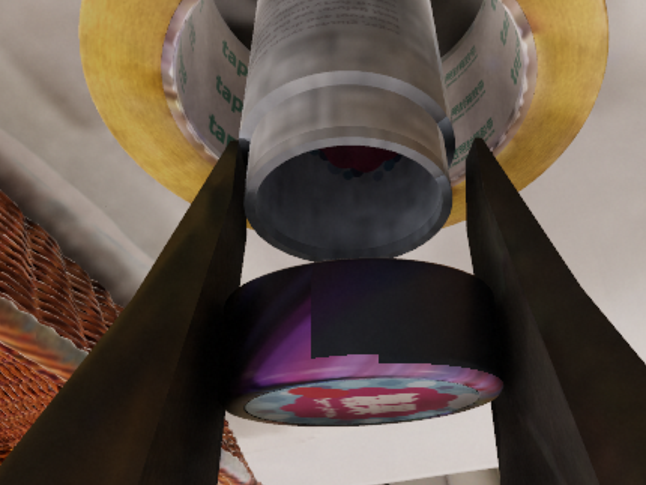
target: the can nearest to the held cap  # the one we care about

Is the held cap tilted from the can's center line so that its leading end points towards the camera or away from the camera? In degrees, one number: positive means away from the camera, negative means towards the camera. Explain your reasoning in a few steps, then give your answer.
If it were straight, the held cap would be seen about 62° from end-on
It's seen about 71° from end-on
Its back end leans 71 - 62 = 9° away from the camera, so its leading end points towards the camera
Final answer: -9
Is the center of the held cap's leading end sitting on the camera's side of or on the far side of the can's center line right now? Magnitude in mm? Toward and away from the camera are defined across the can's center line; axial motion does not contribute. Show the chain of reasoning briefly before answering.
Leading end at (361, 309), can at (350, 209)
Gap along the axis ≈ 17.1 mm
Pushed straight on, it lands at (358, 234)
Its miss has a component of 25.2 px away from the camera
Scale that way ≈ 2.99 px/mm
Offset = 25.2 / 2.99 = 8.4 mm
Final answer: 8.4 mm to the far side
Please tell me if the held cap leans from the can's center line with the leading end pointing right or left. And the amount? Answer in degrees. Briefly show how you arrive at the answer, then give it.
Leading end at (361, 309)
10 mm back along its center line: (362, 363)
If it were straight, that would be at (363, 359)
The difference has a component of 0.3 px left
At about 5.65 px/mm, that's 0.3 / 5.65 = 0.1 mm
Its back end leans asin(0.1 / 10) = 1° that way, so its leading end points right
Final answer: 1° right
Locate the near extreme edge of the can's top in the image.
(347, 135)
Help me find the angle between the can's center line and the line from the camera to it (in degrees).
52
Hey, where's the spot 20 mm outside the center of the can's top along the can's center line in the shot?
(352, 301)
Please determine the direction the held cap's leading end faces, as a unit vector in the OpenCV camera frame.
[-0.06, -0.87, 0.48]
